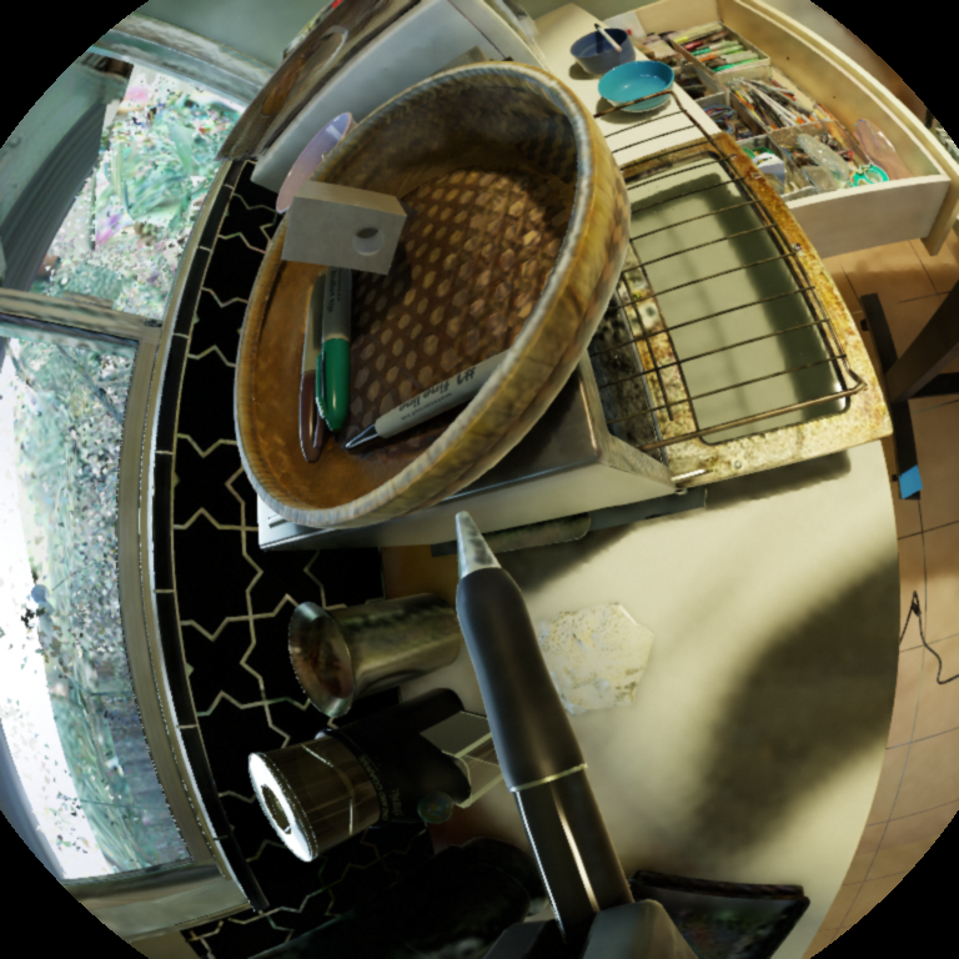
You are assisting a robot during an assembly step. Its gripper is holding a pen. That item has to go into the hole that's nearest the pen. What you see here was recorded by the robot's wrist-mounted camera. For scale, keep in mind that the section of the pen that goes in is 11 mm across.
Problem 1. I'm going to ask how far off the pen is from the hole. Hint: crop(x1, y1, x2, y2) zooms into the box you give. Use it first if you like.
crop(20, 120, 610, 710)
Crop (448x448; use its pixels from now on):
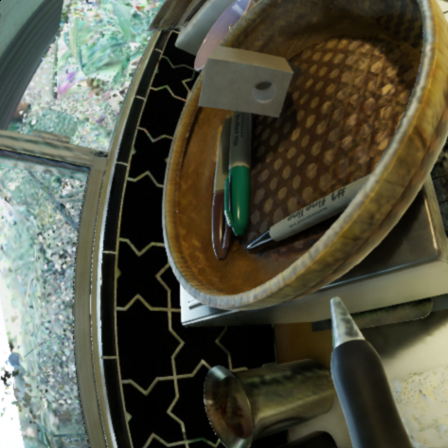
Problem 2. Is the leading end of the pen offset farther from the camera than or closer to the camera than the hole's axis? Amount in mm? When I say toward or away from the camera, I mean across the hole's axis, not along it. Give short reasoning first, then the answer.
Leading end at (335, 300), hole at (264, 91)
Gap along the axis ≈ 158.3 mm
Pushed straight in, it lands at (275, 97)
Its miss has a component of 7.9 px farther from the camera
Scale that way ≈ 1.4 px/mm
Offset = 7.9 / 1.4 = 5.6 mm
=> 5.6 mm farther
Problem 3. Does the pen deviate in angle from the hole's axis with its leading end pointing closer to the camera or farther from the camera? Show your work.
Leading end at (335, 300)
30 mm back along its center line: (371, 413)
If it were straight, that would be at (372, 417)
The difference has a component of 2.7 px closer to the camera
At about 0.84 px/mm, that's 2.7 / 0.84 = 3.2 mm
Its rear end leans asin(3.2 / 30) = 6° that way, so its leading end points farther from the camera
=> farther
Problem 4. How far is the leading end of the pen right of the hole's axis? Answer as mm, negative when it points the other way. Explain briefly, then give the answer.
Leading end at (335, 300), hole at (264, 91)
Gap along the axis ≈ 158.3 mm
Pushed straight in, it lands at (275, 97)
Its miss has a component of 9.9 px right
Scale that way ≈ 1.57 px/mm
Offset = 9.9 / 1.57 = 6.3 mm
=> +6.3
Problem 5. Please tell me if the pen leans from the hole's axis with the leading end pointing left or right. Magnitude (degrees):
0°
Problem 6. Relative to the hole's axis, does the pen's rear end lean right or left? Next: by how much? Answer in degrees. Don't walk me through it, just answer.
0°
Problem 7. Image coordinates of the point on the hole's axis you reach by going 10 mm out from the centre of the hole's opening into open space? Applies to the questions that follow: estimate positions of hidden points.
(265, 96)
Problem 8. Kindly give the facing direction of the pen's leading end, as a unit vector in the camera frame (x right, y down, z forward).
[-0.26, -0.69, 0.68]
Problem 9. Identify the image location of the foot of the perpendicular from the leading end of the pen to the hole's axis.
(306, 294)
